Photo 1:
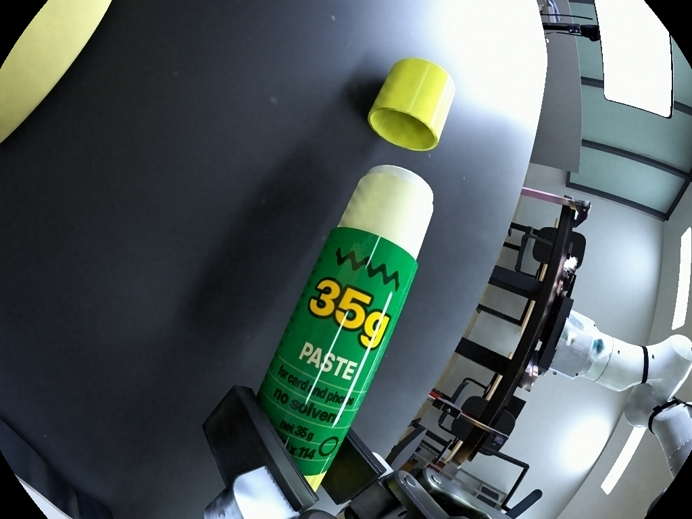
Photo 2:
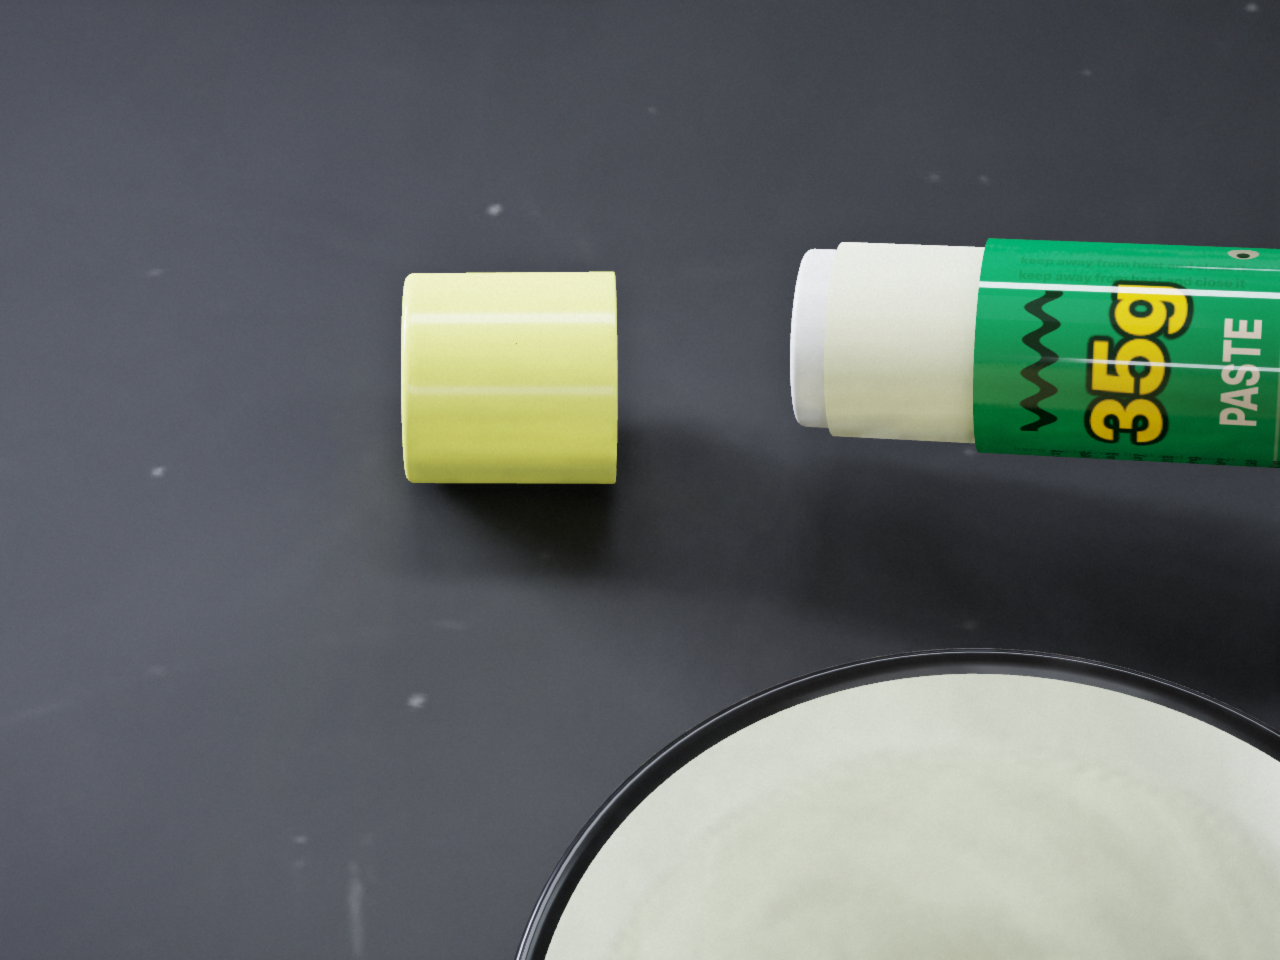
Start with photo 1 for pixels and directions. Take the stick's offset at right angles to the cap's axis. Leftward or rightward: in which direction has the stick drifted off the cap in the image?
Rightward
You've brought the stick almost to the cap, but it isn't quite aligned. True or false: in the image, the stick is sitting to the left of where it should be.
False
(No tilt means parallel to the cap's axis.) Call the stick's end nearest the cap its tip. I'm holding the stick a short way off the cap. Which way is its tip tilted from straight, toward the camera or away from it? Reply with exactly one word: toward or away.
away
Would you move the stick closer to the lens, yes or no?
No
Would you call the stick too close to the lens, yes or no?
Yes
